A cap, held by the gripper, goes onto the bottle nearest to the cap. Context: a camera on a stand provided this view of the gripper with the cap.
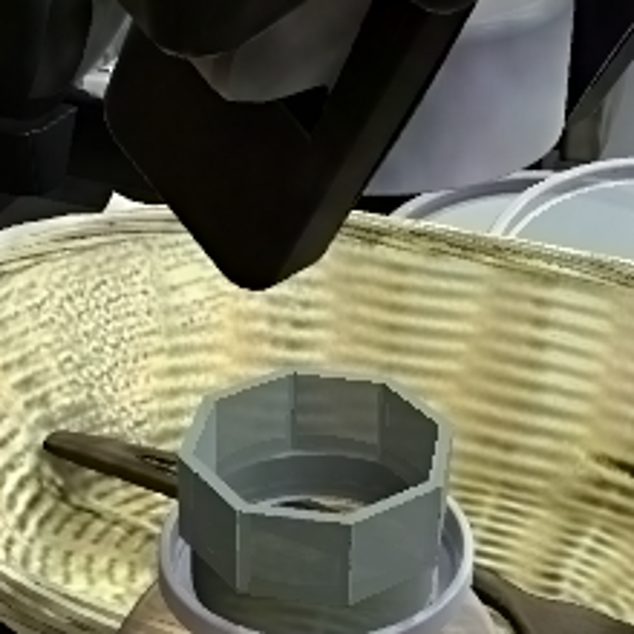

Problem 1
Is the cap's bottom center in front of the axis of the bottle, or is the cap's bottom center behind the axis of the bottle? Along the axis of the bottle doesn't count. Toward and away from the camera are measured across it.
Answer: In front

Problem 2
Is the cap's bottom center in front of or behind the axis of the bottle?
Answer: In front

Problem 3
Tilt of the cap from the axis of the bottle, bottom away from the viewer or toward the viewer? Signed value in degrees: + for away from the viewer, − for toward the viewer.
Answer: 0

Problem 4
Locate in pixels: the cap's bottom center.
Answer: (372, 109)

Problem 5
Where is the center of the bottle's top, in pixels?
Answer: (318, 438)

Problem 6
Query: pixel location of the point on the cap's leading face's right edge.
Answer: (563, 115)

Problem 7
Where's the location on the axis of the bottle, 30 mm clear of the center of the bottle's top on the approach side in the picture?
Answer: (323, 174)

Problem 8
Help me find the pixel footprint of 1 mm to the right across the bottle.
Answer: 9.8

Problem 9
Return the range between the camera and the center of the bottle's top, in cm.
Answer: 16.5 cm

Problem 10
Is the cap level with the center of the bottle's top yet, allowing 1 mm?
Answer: No

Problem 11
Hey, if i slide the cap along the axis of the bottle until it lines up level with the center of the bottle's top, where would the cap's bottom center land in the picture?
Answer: (359, 461)
